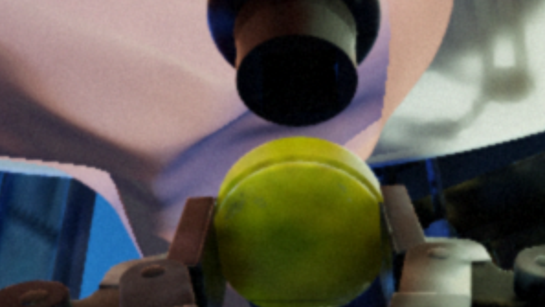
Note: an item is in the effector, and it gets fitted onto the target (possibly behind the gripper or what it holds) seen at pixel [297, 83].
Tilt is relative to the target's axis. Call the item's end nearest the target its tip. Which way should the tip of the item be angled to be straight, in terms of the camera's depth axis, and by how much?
Toward the camera, 22.8°
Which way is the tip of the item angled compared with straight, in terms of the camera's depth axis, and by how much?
Away from the camera, 22.8°
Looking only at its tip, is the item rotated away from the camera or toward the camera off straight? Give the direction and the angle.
Away from the camera, 22.8°
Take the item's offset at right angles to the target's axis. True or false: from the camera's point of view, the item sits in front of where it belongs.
False
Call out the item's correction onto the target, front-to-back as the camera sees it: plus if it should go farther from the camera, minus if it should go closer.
-8.3 mm
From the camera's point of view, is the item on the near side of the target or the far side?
The far side.
